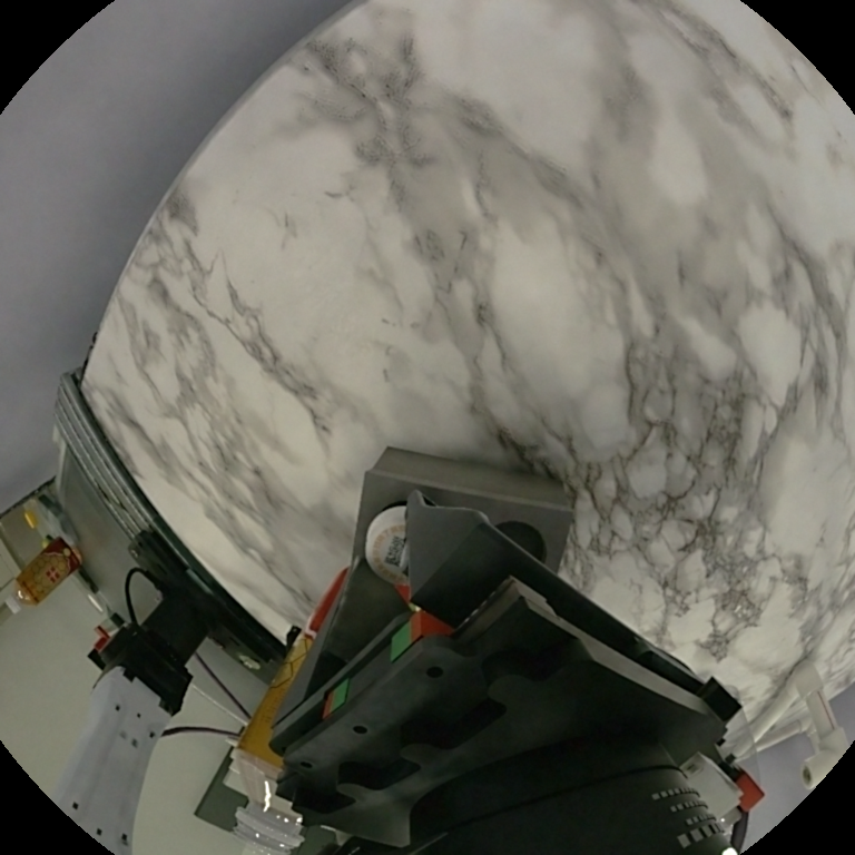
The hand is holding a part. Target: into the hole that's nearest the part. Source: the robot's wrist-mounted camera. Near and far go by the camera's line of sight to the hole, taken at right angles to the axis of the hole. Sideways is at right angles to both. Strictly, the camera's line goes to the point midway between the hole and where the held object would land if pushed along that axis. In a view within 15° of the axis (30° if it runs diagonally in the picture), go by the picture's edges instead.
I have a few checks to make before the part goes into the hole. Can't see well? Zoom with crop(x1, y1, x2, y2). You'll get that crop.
crop(340, 470, 470, 600)
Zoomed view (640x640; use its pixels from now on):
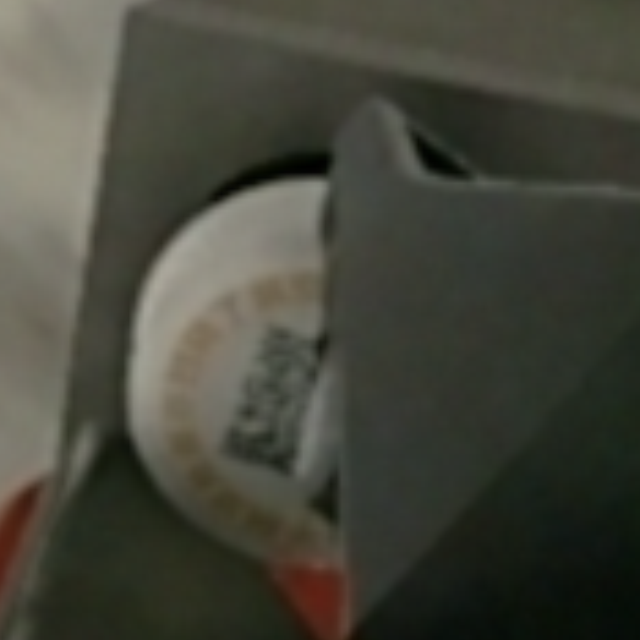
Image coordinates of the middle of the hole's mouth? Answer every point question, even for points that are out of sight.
[333, 324]
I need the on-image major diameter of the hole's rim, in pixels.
357
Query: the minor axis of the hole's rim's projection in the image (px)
330
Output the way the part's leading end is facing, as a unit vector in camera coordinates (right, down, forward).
[-0.05, -0.10, 0.99]
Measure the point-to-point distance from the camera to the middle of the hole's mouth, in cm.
16.0 cm
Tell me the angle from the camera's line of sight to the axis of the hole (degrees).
20
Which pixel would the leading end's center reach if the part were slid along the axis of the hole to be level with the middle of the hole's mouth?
[330, 329]
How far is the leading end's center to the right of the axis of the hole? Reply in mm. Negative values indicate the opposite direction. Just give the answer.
0
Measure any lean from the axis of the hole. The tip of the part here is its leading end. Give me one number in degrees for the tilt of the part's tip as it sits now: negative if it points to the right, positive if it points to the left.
+11°
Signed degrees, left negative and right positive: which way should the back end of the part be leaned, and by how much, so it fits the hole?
-11°
